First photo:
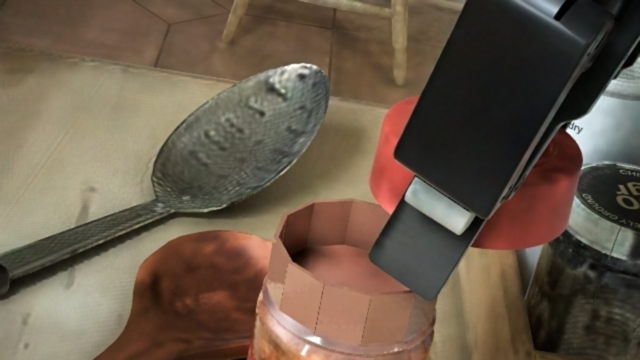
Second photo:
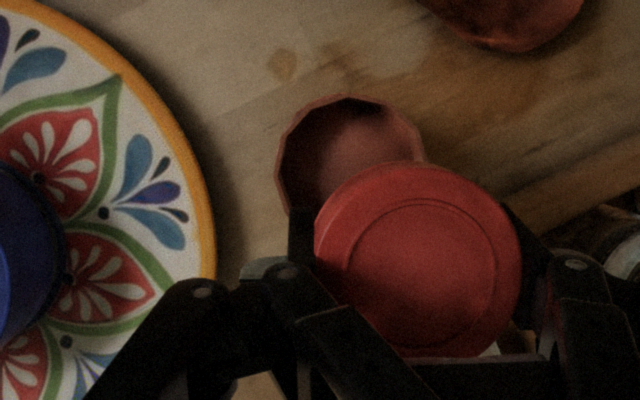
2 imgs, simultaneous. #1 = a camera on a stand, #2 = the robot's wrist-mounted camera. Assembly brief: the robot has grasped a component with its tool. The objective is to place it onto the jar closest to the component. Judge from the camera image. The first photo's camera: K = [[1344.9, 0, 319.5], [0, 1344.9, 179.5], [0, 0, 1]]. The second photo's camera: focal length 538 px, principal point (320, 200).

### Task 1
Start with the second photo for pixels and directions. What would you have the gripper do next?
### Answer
Move the component 14 mm left and 23 mm up in the image. Then guide it straight on.
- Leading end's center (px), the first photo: (468, 196)
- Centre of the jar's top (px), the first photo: (361, 244)
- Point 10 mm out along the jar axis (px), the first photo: (367, 214)
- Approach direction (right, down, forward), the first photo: [-0.16, 0.86, 0.49]
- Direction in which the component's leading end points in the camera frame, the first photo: [-0.15, 0.87, 0.47]
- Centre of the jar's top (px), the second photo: (351, 172)
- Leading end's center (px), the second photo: (404, 257)
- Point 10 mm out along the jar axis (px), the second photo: (354, 175)
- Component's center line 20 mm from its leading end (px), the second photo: (419, 275)
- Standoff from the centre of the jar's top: 19 mm
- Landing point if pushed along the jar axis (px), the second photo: (393, 242)
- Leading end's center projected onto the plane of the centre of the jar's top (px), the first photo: (454, 254)
